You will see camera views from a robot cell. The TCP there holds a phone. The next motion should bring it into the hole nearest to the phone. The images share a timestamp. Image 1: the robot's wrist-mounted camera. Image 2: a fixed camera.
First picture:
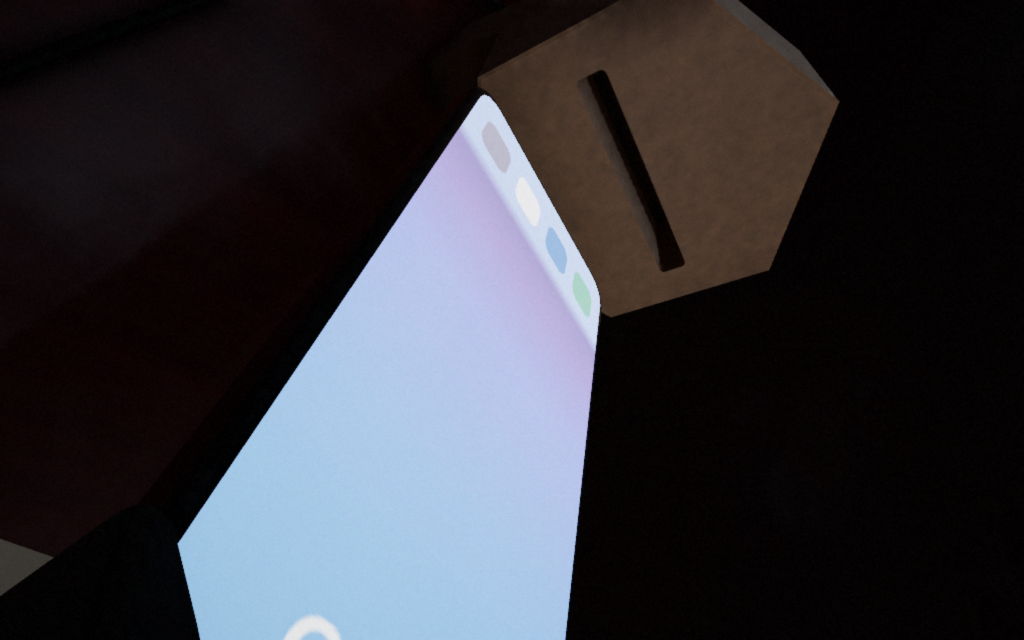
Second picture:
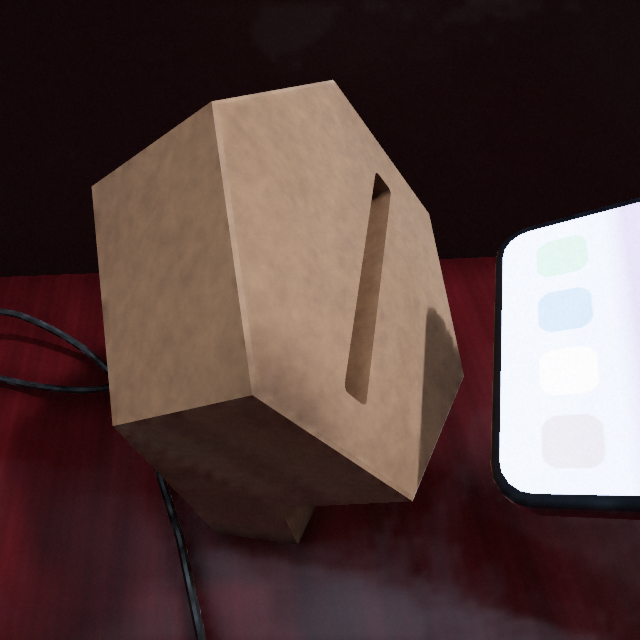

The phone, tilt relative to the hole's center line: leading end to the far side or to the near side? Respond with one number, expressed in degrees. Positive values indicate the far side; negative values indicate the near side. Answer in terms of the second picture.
+1
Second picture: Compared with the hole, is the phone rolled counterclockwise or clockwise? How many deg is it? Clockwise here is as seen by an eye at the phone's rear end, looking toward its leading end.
2° counterclockwise
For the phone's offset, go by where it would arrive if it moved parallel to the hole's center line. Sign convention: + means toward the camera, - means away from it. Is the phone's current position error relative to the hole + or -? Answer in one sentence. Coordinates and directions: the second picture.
The error is -.
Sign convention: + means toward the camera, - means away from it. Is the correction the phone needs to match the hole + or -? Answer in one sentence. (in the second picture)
The correction is +.
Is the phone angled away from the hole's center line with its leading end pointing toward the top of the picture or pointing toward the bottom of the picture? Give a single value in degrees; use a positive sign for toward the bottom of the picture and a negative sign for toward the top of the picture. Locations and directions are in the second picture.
-4
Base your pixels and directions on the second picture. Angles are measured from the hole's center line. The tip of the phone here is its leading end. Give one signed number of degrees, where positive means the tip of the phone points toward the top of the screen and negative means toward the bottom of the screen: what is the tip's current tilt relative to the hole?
4
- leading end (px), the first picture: [538, 202]
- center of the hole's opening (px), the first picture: [636, 183]
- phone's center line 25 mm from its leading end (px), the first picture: [524, 247]
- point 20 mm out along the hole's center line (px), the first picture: [638, 215]
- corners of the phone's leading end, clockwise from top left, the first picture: [466, 105], [492, 90], [599, 283], [575, 291]
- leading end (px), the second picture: [497, 356]
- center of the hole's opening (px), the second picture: [371, 273]
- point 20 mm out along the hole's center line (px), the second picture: [438, 250]
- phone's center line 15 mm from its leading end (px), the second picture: [560, 348]
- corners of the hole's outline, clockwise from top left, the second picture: [375, 170], [391, 190], [365, 407], [343, 389]
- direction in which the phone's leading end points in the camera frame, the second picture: [-0.79, 0.17, 0.58]
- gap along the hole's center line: 25.1 mm
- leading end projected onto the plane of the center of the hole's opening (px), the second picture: [409, 374]
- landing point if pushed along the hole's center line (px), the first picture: [545, 162]
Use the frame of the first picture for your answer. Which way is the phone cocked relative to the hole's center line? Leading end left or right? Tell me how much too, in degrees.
3° right
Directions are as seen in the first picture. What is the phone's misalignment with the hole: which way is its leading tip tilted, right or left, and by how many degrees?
Right, 3 degrees
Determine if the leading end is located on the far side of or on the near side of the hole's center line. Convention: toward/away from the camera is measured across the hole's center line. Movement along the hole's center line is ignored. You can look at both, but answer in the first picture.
near side
